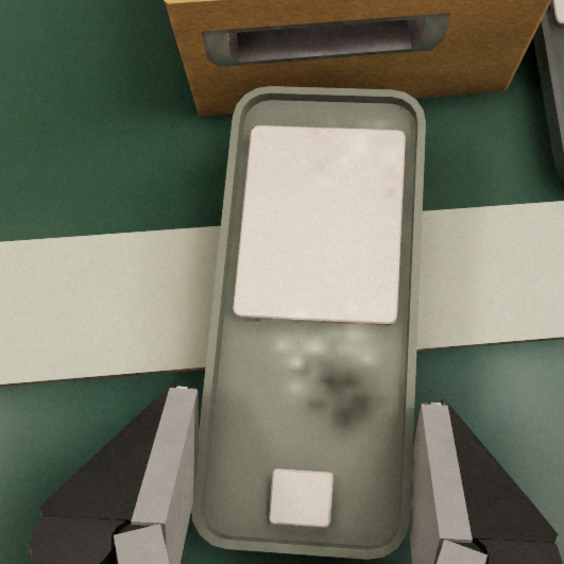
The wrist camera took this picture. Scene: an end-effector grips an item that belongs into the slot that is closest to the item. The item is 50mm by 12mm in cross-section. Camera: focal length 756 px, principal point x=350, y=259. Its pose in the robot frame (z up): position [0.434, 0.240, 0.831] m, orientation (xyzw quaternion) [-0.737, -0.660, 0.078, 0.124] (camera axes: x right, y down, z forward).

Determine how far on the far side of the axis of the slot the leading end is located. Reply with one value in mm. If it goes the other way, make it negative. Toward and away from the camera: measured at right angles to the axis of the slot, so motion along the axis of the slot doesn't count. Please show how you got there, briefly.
Leading end at x=332, y=97, slot at x=327, y=41
Gap along the axis ≈ 14.7 mm
Pushed straight in, it lands at x=326, y=49
Its miss has a component of 8.2 px away from the camera
Scale that way ≈ 2.04 px/mm
Offset = 8.2 / 2.04 = 4.0 mm
Answer: 4.0

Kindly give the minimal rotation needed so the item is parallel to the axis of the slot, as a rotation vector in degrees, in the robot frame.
[0, -3, 10]

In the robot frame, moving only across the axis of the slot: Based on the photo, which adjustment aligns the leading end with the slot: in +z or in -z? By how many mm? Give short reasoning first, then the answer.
Move right ≈ 0.5 mm, along [0.00, 1.00, 0.09]
Move away from the camera ≈ -4.0 mm, along [0.00, 0.09, -1.00]
z: 0.5 × 0.09 + -4.0 × -1.0 = 4.0 mm
Answer: +z, 4.0 mm

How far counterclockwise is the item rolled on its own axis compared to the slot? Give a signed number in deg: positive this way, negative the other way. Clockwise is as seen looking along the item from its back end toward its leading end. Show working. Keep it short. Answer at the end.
Across its leading end, its midline runs from x=256, y=95 to x=409, y=100
Matched to the slot, that would run from x=254, y=91 to x=409, y=103
So it's rolled about 6° counterclockwise
Answer: 6

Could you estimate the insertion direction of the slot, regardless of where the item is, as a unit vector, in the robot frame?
[-1.00, 0.00, 0.00]

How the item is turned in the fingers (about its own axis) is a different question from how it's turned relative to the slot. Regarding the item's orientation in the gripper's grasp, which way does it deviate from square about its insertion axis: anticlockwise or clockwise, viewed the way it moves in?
Anticlockwise

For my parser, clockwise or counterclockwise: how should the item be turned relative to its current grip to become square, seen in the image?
clockwise

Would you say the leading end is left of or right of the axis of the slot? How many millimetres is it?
left, 0.5 mm

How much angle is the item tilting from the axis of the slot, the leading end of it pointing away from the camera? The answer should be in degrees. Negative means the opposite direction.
-2

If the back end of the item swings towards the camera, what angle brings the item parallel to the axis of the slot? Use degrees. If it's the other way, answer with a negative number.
2

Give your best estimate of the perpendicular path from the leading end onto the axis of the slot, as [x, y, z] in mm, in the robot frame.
[0.0, 0.1, 4.0]
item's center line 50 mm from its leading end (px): x=319, y=280
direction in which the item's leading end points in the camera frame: [0.06, -0.97, 0.24]
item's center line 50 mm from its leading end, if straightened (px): x=355, y=277
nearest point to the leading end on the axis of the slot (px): x=333, y=90
